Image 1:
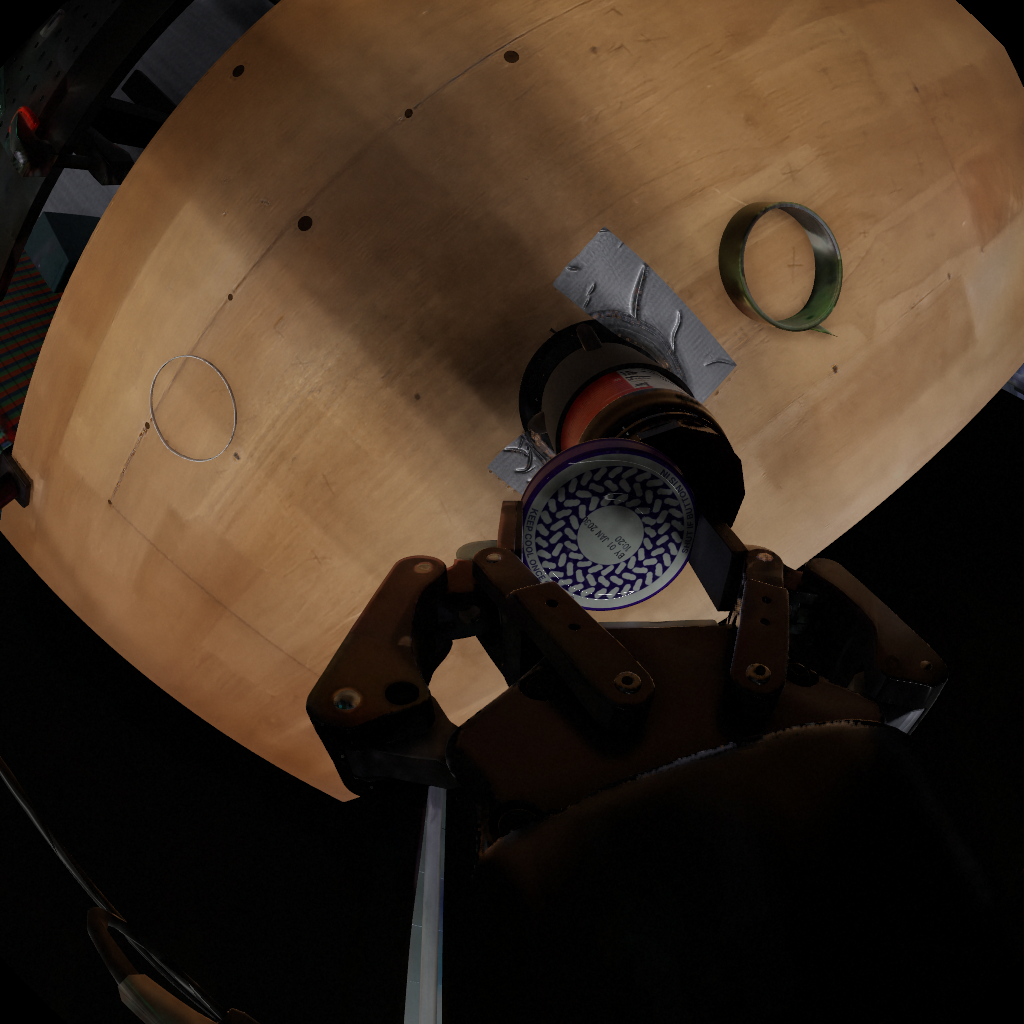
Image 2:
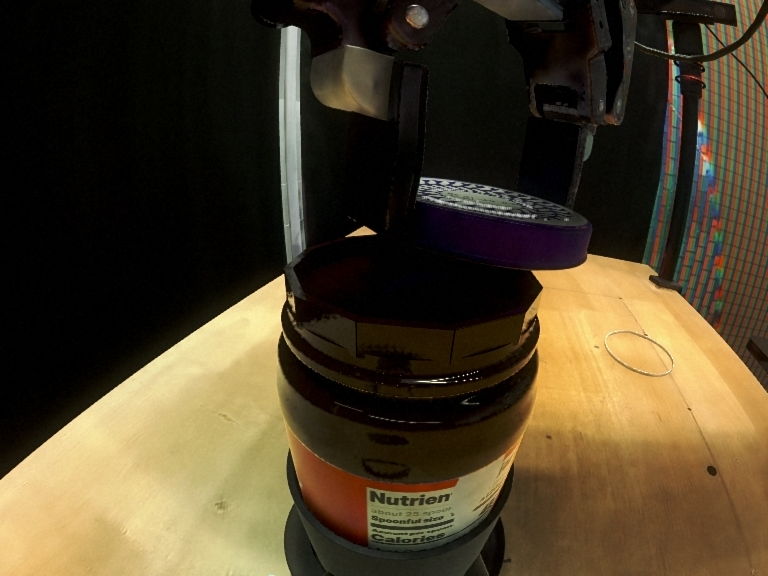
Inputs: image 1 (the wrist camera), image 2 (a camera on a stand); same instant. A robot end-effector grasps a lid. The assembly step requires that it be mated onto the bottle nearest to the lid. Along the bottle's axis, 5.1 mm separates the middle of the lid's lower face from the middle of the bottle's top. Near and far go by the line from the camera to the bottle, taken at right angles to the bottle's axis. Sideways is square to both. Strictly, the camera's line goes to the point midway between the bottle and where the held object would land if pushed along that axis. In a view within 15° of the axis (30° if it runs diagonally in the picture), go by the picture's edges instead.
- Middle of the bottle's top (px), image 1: (676, 501)
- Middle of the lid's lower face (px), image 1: (606, 525)
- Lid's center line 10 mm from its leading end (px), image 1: (611, 538)
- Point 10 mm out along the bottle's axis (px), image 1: (685, 514)
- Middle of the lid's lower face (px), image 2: (476, 226)
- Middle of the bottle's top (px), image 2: (414, 264)
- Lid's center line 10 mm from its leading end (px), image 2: (482, 193)
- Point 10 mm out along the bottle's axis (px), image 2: (416, 222)
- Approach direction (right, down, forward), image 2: [-0.02, 0.92, 0.40]
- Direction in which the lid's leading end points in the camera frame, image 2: [-0.10, 0.90, 0.43]
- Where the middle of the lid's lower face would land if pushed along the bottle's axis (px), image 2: (474, 243)
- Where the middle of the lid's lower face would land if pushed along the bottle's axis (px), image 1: (604, 518)
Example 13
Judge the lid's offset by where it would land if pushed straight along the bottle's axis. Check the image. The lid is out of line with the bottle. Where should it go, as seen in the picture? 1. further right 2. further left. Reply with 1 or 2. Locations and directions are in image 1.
1
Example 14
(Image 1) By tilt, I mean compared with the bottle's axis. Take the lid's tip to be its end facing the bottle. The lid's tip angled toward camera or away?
away
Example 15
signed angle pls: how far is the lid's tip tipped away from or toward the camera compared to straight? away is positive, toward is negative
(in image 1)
+4°
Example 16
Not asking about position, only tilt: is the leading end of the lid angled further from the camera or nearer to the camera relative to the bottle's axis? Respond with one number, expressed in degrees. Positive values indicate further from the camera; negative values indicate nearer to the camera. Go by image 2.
1
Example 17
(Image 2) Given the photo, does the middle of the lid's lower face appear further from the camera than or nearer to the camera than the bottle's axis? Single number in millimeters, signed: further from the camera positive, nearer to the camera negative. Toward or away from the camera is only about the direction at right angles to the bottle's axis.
24.4
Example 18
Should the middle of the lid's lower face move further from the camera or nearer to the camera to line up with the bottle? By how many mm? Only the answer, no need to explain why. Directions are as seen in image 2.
24.4 mm nearer
